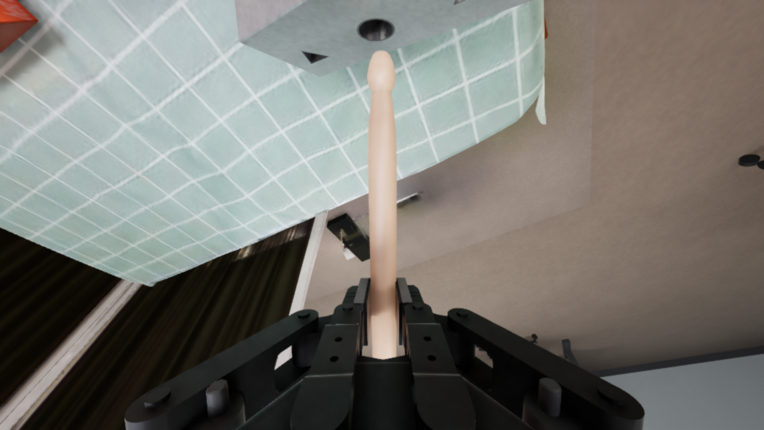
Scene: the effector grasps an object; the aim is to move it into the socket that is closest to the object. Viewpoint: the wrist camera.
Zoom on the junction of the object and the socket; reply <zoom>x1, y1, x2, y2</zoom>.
<zoom>260, 0, 500, 240</zoom>
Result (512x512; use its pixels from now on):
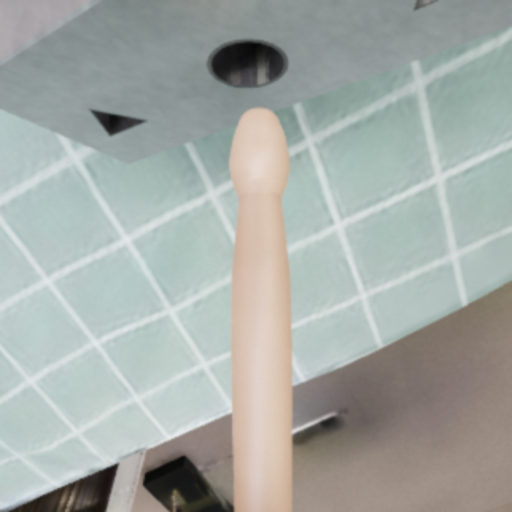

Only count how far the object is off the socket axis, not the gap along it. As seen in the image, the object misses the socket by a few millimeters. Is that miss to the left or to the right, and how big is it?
To the right, 2.4 mm

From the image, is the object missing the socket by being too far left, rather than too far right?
No

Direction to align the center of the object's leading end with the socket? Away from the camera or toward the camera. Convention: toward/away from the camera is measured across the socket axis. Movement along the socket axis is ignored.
Away

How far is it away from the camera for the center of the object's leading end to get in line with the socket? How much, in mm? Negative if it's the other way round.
5.4

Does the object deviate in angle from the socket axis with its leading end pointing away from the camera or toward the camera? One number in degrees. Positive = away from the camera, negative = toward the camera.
-3

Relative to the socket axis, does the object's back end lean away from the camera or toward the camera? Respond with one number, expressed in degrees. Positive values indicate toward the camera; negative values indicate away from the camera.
-3
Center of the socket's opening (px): [247, 65]
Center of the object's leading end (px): [259, 112]
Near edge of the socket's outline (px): [246, 42]
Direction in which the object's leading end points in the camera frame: [-0.01, -0.98, -0.21]
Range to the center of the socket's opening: 15.5 cm
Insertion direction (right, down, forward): [-0.02, -0.99, -0.16]
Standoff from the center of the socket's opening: 12.9 mm
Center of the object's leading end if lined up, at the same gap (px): [249, 124]
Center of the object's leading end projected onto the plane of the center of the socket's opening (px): [257, 51]
